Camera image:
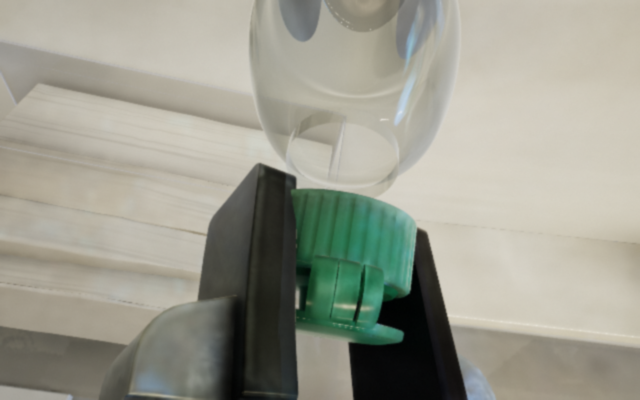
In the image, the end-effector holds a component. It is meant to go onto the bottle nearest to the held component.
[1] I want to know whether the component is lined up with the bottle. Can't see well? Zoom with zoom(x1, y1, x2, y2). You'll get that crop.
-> zoom(130, 50, 470, 390)
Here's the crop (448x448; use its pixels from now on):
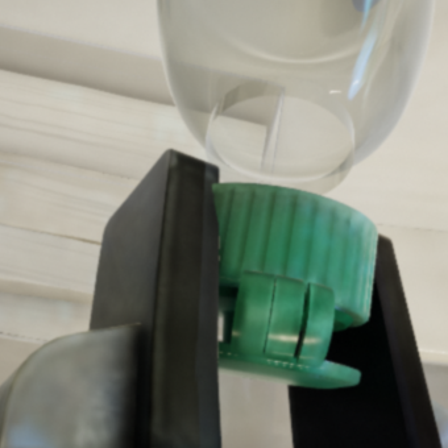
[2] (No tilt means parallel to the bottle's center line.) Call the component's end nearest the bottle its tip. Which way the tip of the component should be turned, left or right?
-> It should be turned to the left.
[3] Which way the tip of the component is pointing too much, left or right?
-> It points too much to the right.
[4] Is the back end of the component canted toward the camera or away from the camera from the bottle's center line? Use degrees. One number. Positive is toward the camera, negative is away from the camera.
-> -20
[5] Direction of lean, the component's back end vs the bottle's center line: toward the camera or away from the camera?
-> away
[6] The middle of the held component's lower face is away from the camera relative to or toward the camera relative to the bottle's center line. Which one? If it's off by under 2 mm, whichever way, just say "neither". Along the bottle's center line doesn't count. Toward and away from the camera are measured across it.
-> away
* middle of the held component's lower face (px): (274, 222)
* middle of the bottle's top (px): (280, 135)
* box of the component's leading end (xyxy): [174, 181, 378, 252]
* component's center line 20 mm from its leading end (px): (252, 362)
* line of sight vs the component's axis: 72°
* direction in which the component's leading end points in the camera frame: [0.16, -0.93, 0.34]
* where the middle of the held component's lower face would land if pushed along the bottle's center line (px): (281, 148)
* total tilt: 20°
